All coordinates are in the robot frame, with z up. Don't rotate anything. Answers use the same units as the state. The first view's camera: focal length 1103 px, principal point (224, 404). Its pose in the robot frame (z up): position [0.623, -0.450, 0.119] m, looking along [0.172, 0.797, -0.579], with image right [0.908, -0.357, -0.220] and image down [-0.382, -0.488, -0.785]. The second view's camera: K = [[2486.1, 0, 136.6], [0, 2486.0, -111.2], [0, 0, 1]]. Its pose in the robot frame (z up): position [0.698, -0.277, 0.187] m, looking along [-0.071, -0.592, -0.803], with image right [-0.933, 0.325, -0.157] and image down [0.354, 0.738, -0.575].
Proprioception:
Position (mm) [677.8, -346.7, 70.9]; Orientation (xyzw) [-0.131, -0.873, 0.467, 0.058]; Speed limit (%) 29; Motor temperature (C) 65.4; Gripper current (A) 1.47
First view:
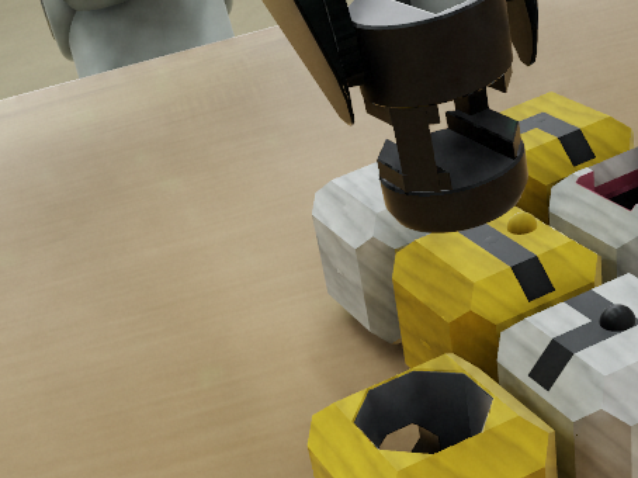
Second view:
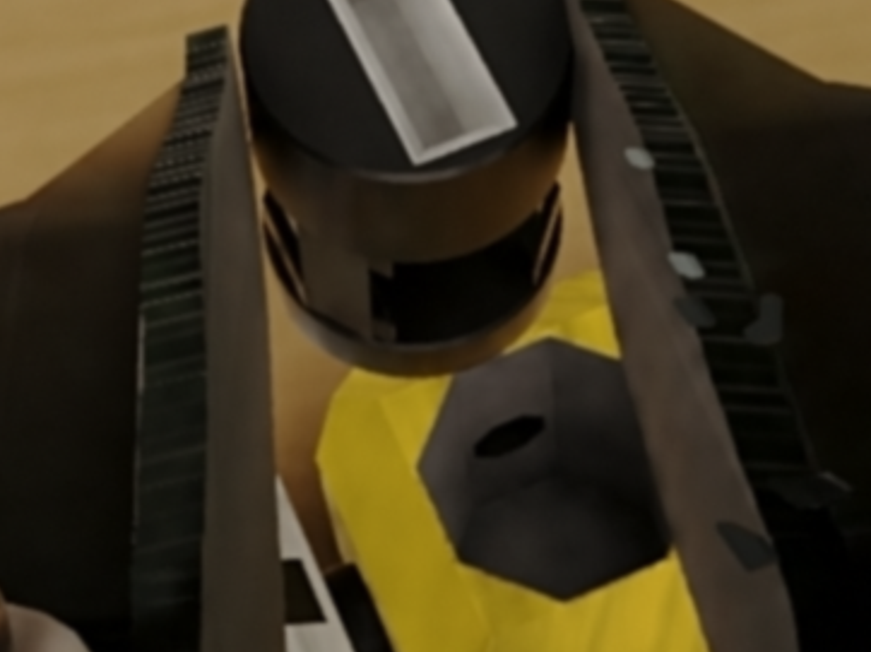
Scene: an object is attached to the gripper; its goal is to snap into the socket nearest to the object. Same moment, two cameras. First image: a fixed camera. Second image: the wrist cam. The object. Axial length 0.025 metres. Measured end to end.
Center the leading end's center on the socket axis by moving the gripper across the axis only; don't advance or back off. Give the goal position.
[670.8, -343.6, 70.9]
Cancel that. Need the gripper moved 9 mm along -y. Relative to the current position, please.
[0.0, -9.0, 0.0]
